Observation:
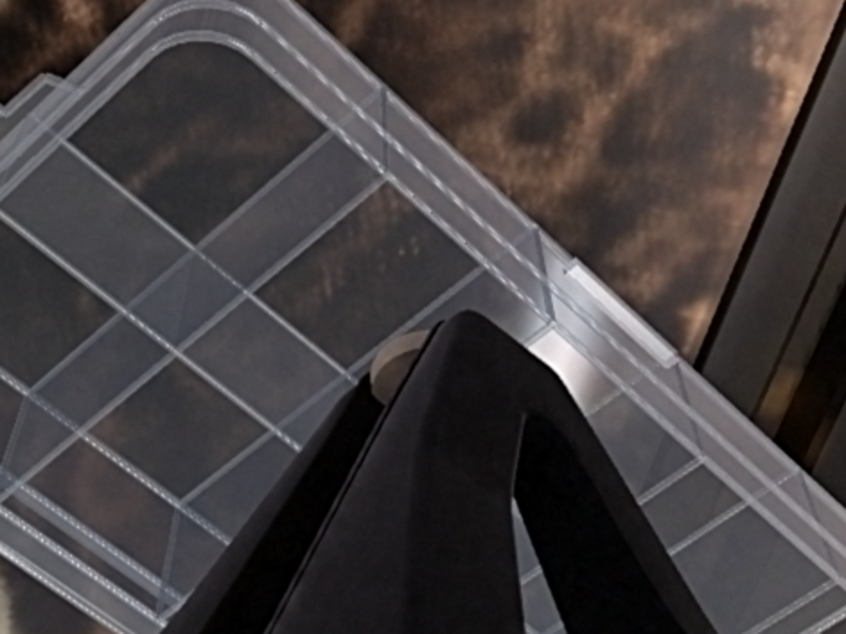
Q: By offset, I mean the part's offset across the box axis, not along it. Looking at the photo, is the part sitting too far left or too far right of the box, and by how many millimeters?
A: Too far left, 8.9 mm
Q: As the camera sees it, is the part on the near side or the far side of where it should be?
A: the near side
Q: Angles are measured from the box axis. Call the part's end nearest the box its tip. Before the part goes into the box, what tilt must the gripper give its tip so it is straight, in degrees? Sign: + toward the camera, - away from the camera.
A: -8°
